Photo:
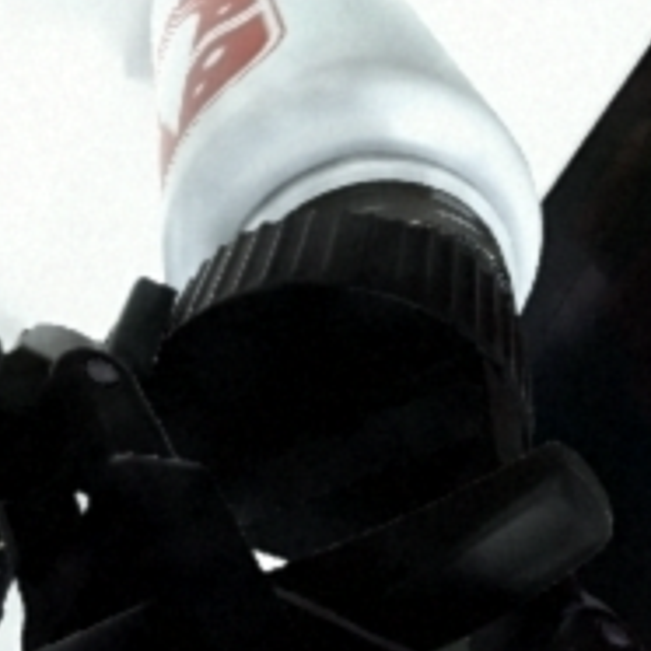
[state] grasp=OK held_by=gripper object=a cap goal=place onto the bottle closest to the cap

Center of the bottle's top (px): (382, 344)
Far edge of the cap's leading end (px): (384, 489)
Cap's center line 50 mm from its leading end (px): (306, 565)
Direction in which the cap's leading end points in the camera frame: [0.19, -0.68, 0.71]
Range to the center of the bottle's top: 20.7 cm
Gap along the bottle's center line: 15.7 mm
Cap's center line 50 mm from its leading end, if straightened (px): (396, 551)
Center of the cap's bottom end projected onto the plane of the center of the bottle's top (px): (331, 322)
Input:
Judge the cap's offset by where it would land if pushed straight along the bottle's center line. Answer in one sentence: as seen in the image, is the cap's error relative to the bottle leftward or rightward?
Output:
Its error is leftward.
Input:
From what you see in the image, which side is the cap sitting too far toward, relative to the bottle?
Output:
The left
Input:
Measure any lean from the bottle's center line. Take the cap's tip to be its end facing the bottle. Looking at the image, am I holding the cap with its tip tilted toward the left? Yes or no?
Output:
No
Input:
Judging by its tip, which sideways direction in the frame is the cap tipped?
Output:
Right
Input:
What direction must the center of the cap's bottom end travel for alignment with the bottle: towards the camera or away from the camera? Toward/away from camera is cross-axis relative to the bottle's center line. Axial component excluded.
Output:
Away
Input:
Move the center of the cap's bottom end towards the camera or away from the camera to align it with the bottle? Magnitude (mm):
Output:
Away, 9.4 mm
